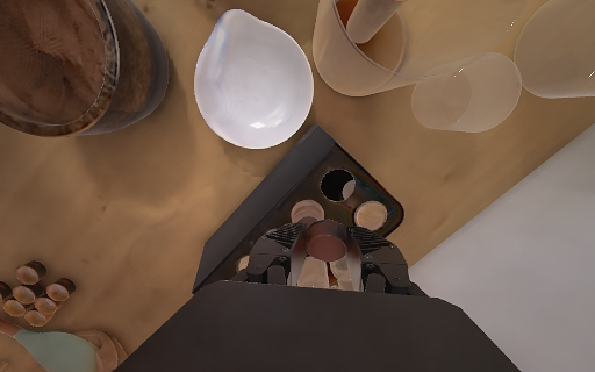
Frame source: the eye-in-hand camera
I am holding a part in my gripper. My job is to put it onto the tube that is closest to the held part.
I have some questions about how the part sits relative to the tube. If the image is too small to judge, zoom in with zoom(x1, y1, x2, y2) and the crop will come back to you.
zoom(250, 170, 380, 300)
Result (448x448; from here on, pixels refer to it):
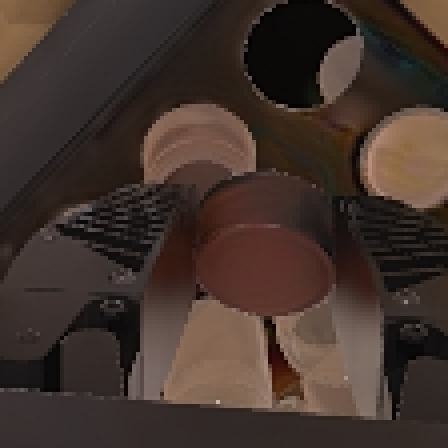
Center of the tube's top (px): (202, 203)
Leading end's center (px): (266, 220)
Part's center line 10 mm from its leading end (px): (264, 255)
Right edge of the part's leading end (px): (338, 220)
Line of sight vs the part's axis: 47.8°
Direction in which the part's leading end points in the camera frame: [0.14, -0.60, 0.79]
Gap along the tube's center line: 15.1 mm
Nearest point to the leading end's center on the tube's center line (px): (204, 234)
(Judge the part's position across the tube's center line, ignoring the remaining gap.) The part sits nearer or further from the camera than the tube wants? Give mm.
Nearer, 1.6 mm.
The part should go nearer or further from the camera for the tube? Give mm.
Further, 1.6 mm.
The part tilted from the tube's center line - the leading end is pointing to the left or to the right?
Right
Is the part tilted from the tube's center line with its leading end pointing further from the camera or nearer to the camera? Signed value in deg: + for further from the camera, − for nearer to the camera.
-19.3
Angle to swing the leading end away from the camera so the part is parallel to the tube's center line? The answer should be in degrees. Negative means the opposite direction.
19.3
